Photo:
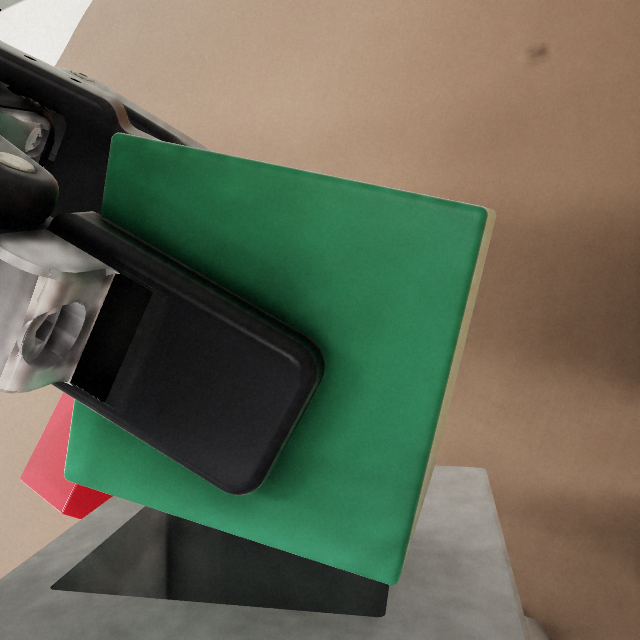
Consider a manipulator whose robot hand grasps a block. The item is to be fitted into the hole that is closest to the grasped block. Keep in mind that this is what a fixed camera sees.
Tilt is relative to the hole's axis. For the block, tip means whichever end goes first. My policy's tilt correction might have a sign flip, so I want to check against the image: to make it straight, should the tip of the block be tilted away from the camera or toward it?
The tip should be tilted toward the camera.
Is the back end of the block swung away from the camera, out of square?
No
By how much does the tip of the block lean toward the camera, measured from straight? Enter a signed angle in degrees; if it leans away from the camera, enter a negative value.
-7.2°
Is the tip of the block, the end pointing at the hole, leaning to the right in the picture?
No
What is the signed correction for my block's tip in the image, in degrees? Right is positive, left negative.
10.1°
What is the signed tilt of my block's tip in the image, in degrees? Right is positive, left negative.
-10.1°
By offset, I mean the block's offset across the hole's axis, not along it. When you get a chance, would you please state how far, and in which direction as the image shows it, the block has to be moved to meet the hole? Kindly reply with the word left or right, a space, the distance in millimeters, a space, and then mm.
left 4 mm
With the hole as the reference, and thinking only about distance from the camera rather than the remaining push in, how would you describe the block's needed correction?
Further from the camera
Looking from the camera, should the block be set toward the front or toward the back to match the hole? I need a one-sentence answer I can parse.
It should be set toward the back.
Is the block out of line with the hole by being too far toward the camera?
Yes
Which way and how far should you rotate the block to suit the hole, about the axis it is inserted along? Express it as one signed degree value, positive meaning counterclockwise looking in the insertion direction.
+5.5°
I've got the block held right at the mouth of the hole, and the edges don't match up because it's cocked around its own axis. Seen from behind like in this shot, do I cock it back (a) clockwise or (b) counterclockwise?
b
